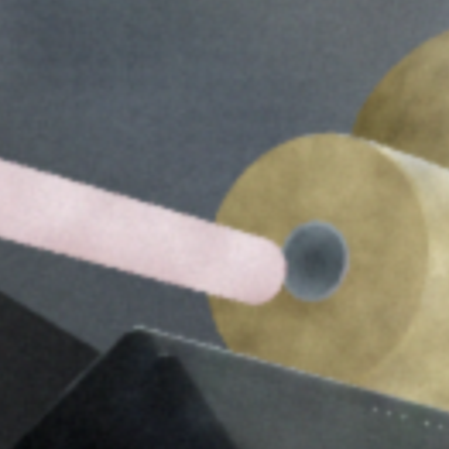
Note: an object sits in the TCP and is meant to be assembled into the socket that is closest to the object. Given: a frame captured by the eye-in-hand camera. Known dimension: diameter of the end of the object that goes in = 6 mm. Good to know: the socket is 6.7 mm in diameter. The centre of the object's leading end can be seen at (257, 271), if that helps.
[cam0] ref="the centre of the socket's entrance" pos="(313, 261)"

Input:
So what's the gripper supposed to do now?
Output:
Shift the object 2.3 mm toward the top of the picture and 1.6 mm away from the viewer. Then push it straight in.
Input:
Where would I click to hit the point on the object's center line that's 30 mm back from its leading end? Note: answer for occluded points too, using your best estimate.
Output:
(50, 212)
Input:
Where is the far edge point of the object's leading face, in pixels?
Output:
(229, 263)
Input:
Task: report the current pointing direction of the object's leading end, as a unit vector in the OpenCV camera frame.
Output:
[0.68, 0.24, 0.69]
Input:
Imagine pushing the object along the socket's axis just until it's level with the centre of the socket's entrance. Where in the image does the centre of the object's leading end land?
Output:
(321, 289)
